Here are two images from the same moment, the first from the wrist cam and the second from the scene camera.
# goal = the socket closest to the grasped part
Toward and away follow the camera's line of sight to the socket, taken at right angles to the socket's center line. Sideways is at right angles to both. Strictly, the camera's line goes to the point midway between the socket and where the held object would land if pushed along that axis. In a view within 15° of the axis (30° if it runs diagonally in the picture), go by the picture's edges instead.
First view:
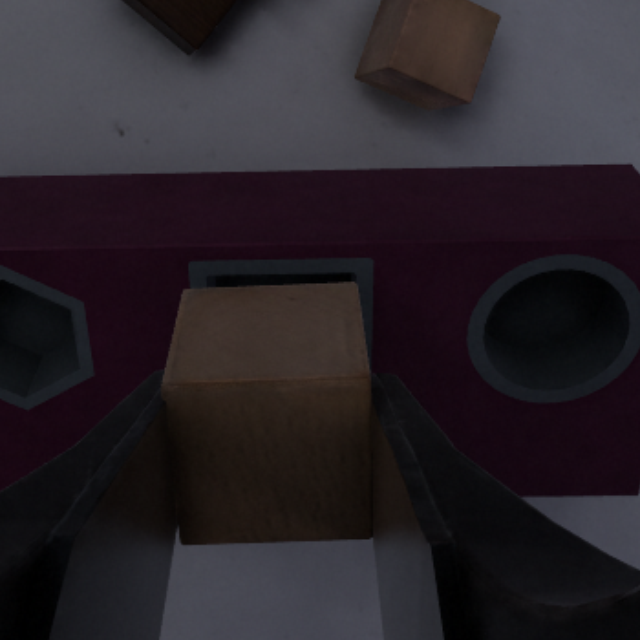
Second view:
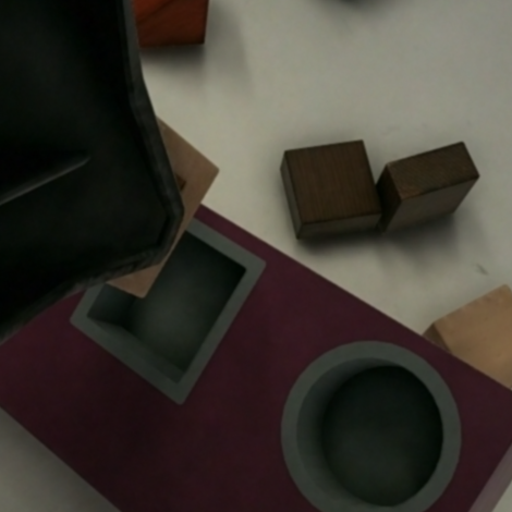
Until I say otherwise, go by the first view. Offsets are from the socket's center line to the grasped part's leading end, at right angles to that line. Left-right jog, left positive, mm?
-2 mm
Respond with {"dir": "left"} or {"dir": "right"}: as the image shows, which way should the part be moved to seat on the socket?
{"dir": "right"}
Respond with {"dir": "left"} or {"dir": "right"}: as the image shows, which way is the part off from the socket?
{"dir": "left"}
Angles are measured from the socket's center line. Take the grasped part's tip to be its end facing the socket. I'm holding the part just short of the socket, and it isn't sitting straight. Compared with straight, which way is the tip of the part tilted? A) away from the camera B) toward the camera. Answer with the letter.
A
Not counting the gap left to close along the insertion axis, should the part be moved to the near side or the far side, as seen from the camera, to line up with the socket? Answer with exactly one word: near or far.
far
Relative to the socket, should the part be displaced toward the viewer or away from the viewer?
Away from the viewer
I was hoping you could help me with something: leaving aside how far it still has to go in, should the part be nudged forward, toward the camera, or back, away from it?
back
